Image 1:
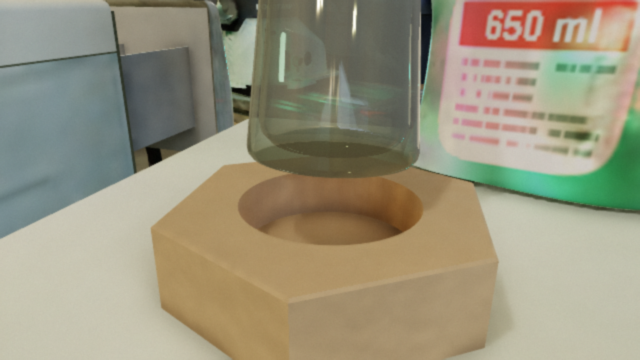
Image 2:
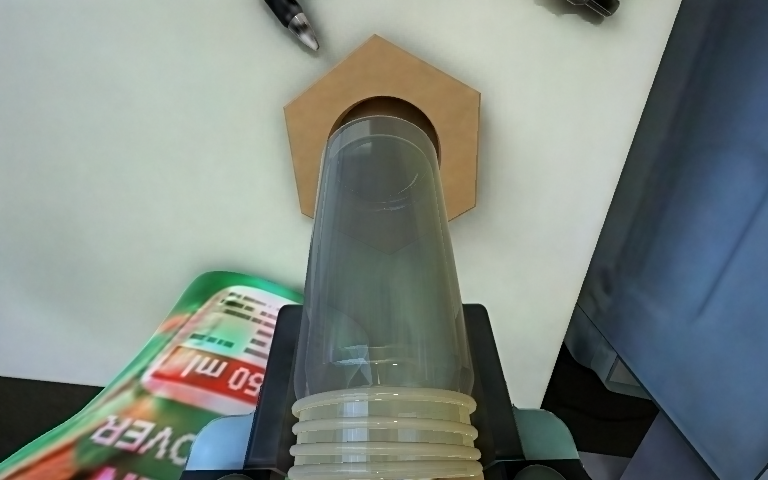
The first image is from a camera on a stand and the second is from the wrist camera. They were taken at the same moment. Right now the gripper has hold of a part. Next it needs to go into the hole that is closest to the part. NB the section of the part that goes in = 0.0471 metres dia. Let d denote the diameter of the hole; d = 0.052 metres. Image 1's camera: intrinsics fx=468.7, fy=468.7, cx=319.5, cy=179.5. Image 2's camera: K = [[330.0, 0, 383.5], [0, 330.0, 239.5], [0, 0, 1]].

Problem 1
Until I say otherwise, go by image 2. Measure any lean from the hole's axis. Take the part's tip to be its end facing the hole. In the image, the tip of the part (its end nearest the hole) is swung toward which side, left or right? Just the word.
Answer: left
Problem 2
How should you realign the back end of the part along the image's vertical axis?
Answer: Tilt it up
